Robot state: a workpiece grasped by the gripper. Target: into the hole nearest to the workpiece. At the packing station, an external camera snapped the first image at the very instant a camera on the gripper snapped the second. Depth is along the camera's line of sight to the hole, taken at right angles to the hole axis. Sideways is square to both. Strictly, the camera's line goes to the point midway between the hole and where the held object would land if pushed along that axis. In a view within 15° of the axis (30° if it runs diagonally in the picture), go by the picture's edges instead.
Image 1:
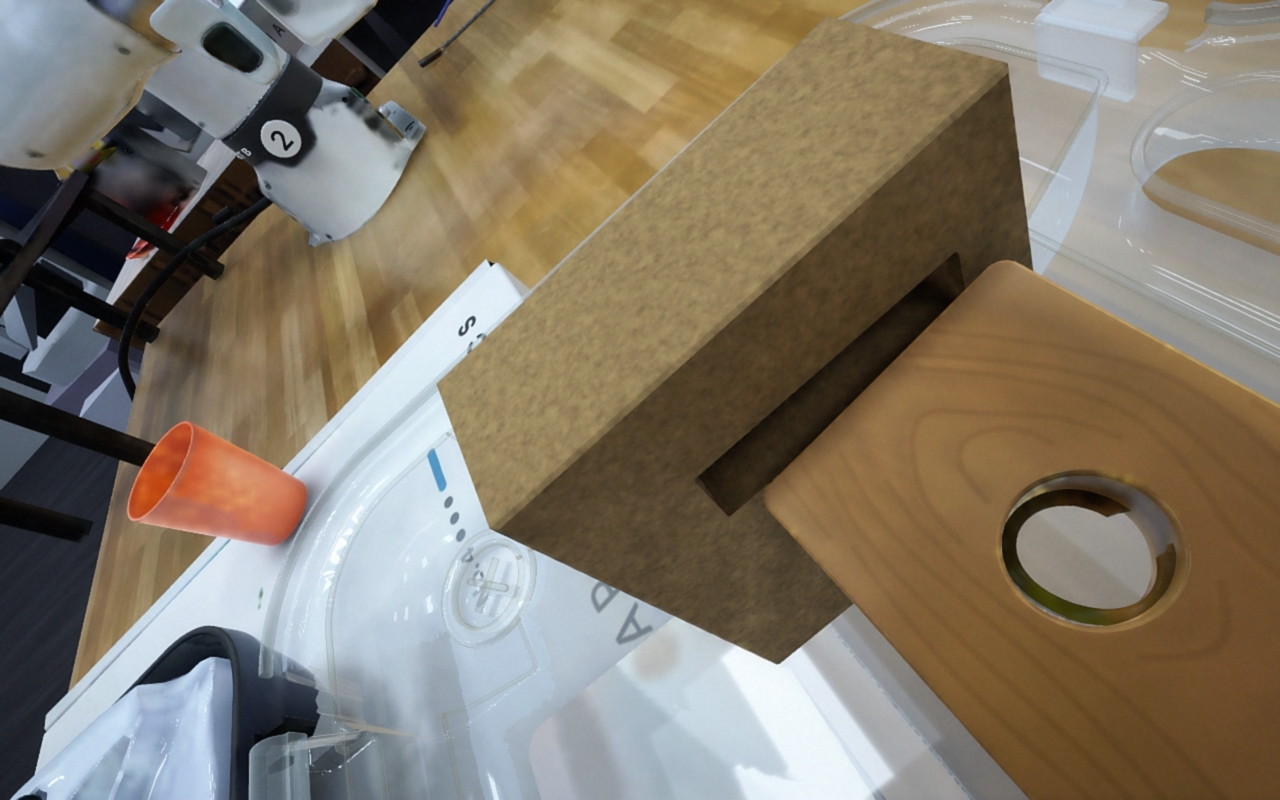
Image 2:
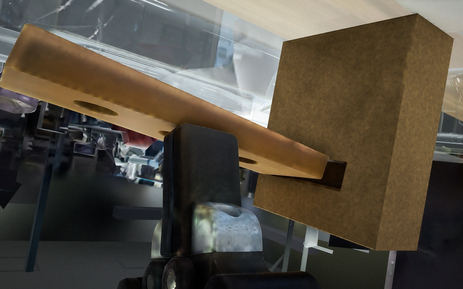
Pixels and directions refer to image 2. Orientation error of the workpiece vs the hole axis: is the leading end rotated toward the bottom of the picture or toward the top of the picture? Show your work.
Leading end at [295, 167]
50 mm back along its center line: [201, 130]
If it were straight, that would be at [199, 149]
The difference has a component of 19.3 px toward the top of the picture
At about 2.65 px/mm, that's 19.3 / 2.65 = 7.3 mm
Its back end leans asin(7.3 / 50) = 8° that way, so its leading end points toward the bottom of the picture
Final answer: Down

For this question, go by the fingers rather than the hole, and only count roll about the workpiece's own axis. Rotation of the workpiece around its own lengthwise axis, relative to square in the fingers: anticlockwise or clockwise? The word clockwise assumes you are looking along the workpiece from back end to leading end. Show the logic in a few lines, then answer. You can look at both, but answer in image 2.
Across its leading end, its midline runs from [292, 177] to [297, 156]
Square in the fingers, that would run from [294, 177] to [295, 157]
So it's rolled about 17° clockwise
Final answer: Clockwise

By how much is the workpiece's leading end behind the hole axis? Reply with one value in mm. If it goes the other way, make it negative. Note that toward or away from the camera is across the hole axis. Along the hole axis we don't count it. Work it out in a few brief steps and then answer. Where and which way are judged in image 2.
Image 2: leading end at [295, 167], hole at [305, 169]
Image 1: leading end at [870, 391], hole at [834, 394]
Let g be the gap along the axis, d the offset away from image 2's camera, and s the offset downward in image 2
s ≈ -0.3 mm
In image 2 it looks 4.5 mm out along the axis: 0.69 g + 0.72 d = 4.5
In image 1 it looks -3.3 mm across the axis (down is positive): -0.99 d - 0.14 s = -3.3
Solving: g = 3.0 mm, d = 3.4 mm
Final answer: 3.4

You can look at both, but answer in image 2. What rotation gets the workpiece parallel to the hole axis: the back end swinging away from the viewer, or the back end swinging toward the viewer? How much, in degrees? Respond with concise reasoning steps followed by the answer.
Leading end at [295, 167]
50 mm back along its center line: [201, 130]
If it were straight, that would be at [199, 149]
The difference has a component of 3.2 px away from the viewer
At about 1.32 px/mm, that's 3.2 / 1.32 = 2.4 mm
Its back end leans asin(2.4 / 50) = 3° that way, so its leading end points toward the viewer
Final answer: Toward, 3°

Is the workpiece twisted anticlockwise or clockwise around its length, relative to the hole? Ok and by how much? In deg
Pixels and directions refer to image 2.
Anticlockwise, 5°

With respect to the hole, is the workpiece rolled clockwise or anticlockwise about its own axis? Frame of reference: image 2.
Anticlockwise
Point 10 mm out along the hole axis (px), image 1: [887, 442]
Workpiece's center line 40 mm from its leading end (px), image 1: [1202, 657]
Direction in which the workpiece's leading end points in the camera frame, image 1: [-0.54, -0.61, 0.59]
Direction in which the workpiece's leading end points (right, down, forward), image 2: [0.80, 0.31, 0.52]
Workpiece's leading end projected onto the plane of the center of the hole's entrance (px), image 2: [299, 167]
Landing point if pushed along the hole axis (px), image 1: [854, 377]

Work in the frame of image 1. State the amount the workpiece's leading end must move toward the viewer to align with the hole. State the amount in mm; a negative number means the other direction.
0.8
